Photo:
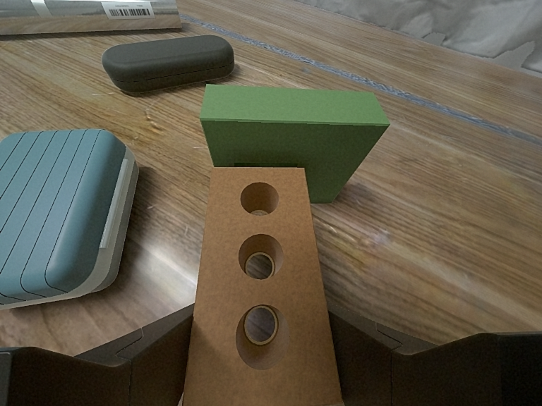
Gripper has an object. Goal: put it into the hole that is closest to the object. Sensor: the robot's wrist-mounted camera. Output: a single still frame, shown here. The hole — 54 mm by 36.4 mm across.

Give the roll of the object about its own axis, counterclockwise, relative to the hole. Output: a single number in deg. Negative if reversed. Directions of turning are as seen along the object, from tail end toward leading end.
0
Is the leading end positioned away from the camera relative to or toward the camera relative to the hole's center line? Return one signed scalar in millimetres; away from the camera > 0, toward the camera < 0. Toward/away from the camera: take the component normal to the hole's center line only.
-14.8
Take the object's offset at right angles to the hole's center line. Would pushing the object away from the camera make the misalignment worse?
No
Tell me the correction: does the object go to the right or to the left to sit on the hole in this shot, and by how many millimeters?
To the right, 6.5 millimeters
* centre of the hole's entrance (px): (268, 179)
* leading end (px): (258, 183)
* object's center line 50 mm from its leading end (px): (260, 264)
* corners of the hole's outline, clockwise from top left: (228, 162), (309, 163), (298, 192), (233, 192)
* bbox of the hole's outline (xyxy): [228, 162, 309, 192]
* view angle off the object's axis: 56 degrees
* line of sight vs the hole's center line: 54 degrees
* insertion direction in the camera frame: [-0.05, -0.87, 0.48]
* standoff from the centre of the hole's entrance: 14.1 mm
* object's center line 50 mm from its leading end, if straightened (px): (260, 264)
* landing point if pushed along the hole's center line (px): (258, 166)
